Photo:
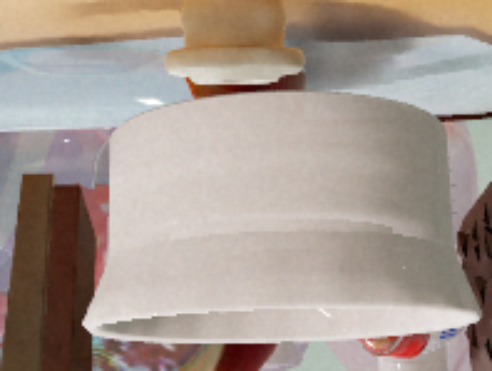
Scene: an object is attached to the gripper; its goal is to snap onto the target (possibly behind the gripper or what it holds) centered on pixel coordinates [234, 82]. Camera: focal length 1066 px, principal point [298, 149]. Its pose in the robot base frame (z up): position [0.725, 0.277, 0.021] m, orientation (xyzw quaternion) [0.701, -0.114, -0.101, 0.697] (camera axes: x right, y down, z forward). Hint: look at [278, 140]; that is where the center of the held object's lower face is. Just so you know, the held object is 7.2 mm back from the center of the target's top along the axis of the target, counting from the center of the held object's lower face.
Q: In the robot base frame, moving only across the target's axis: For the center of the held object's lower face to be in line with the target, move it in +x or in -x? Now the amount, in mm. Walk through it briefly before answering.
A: Move right ≈ -5.3 mm, along [0.94, -0.34, 0.00]
Move away from the camera ≈ -1.6 mm, along [-0.34, -0.94, 0.00]
x: -5.3 × 0.94 + -1.6 × -0.34 = -4.4 mm
Answer: -x, 4.4 mm

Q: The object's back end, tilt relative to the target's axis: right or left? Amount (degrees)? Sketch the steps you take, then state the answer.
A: Leading end at [278, 140]
20 mm back along its center line: [283, 300]
If it were straight, that would be at [281, 300]
The difference has a component of 0.9 px right
At about 8.15 px/mm, that's 0.9 / 8.15 = 0.1 mm
Its back end leans asin(0.1 / 20) = 0° that way
Answer: 0 deg

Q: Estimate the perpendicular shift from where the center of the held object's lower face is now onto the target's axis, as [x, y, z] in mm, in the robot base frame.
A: [-4.5, 3.3, 0.0]

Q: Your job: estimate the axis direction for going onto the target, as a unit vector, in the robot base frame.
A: [0.00, 0.00, -1.00]

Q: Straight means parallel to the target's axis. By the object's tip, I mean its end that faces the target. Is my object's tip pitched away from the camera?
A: Yes.
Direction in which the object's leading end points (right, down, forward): [-0.03, -0.97, 0.25]
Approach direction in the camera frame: [-0.02, -1.00, 0.01]
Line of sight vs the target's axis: 86 deg
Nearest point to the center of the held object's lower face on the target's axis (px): [235, 140]
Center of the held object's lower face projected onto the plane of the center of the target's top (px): [277, 82]
